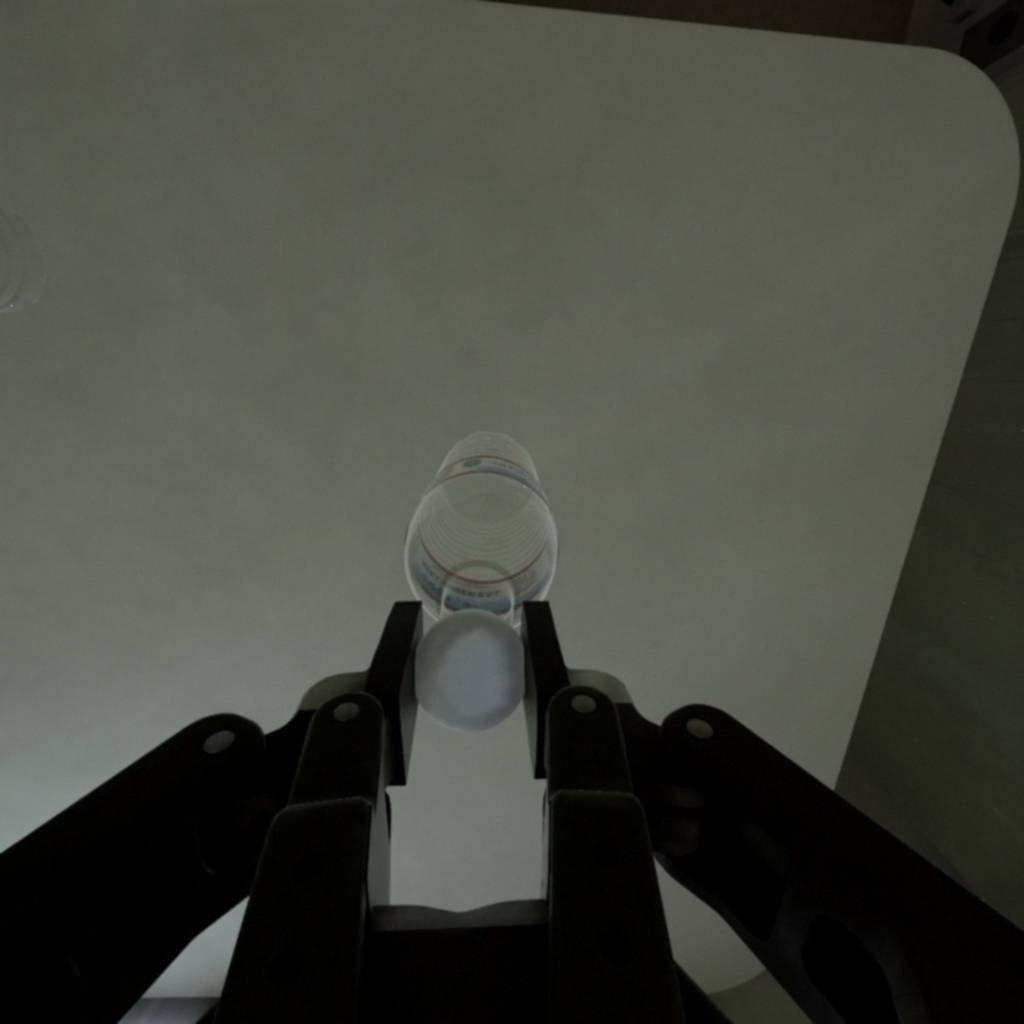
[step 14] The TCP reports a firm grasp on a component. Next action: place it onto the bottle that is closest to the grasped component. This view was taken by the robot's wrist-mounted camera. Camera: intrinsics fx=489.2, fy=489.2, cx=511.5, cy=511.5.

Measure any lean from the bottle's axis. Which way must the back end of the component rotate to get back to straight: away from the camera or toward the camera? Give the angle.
Away from the camera, 26.6°

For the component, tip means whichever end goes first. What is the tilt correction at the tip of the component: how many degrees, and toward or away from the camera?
26.6° toward the camera
